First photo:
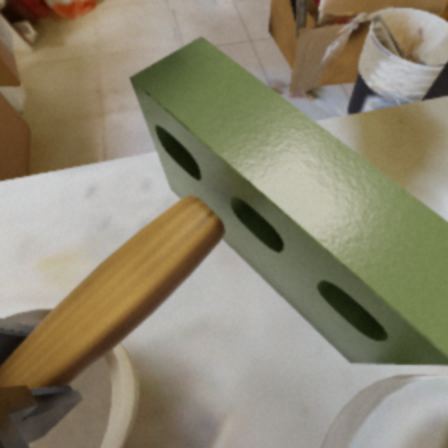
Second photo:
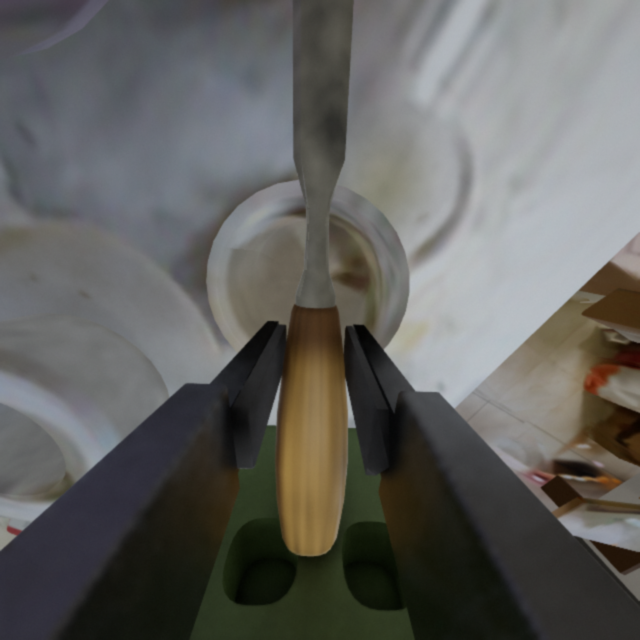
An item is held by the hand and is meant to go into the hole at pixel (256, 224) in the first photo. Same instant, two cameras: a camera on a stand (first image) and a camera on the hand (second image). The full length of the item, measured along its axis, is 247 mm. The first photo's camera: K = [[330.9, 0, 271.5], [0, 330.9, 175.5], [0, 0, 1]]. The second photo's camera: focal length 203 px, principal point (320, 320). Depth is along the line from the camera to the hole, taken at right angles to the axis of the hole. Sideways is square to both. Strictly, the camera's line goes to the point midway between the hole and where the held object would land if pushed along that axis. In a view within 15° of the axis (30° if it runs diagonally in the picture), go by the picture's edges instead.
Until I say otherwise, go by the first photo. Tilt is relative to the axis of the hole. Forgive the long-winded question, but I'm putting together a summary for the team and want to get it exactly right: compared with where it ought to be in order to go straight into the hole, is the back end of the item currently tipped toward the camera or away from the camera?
Away
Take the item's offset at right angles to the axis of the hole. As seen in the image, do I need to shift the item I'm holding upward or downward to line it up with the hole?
downward
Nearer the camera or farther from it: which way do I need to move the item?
Nearer the camera.
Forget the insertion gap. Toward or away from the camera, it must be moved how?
Toward the camera
